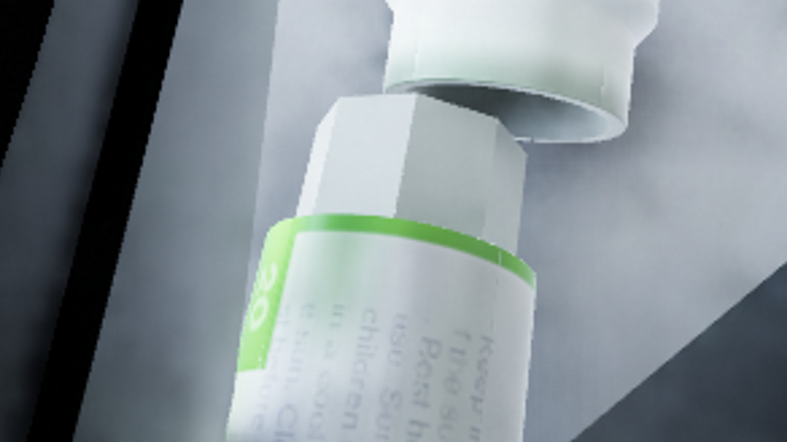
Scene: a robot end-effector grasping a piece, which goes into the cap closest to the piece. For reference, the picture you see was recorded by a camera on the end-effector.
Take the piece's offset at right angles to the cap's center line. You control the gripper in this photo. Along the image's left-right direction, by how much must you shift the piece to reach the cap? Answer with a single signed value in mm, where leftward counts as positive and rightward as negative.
-9 mm

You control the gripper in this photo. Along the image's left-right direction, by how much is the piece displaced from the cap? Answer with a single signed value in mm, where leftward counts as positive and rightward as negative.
+9 mm

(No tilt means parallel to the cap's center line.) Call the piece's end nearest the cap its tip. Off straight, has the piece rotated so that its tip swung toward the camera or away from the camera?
Away from the camera

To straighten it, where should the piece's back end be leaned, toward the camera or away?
It should be leaned away from the camera.

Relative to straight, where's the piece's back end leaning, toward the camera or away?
It's leaning toward the camera.

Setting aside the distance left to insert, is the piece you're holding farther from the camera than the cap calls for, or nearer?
Nearer

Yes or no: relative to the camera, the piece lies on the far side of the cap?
No

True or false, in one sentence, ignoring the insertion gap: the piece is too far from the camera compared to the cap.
False, it is not too far from the camera.
